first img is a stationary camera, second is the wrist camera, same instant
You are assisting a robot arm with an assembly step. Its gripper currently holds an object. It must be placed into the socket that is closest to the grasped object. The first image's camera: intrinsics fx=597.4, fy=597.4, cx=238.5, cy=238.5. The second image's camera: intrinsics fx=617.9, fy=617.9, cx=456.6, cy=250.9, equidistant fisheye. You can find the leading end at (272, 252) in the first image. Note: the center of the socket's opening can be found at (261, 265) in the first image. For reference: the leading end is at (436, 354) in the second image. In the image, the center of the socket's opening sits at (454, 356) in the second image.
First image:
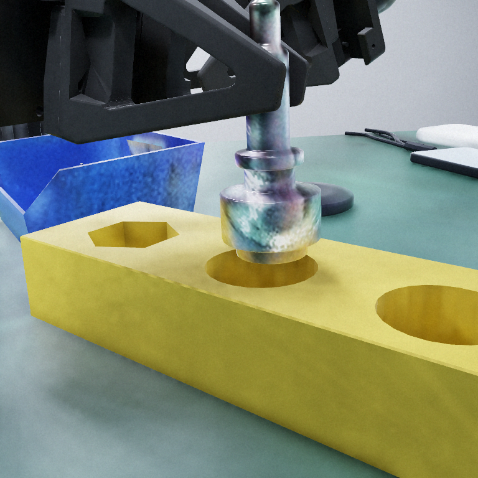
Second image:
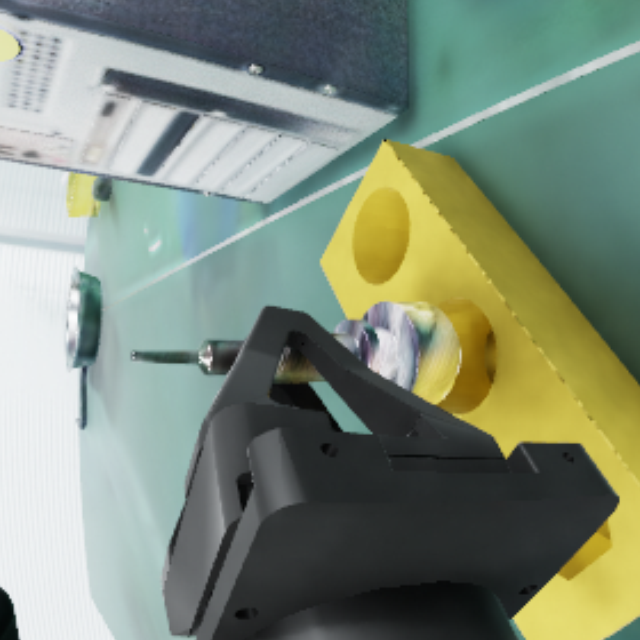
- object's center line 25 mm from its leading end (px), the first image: (269, 185)
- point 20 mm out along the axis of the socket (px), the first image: (260, 213)
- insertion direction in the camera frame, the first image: [0.02, 0.95, 0.32]
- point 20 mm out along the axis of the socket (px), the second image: (409, 356)
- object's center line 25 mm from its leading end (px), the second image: (379, 355)
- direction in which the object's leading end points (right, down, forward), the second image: [0.72, 0.09, 0.69]
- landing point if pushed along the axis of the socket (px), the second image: (447, 354)
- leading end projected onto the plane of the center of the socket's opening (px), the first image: (272, 265)
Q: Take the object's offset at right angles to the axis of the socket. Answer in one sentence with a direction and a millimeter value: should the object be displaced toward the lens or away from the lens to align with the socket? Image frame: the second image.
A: It should be displaced 4 mm toward the lens.
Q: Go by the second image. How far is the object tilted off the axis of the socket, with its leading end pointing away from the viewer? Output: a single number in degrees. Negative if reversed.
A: 1
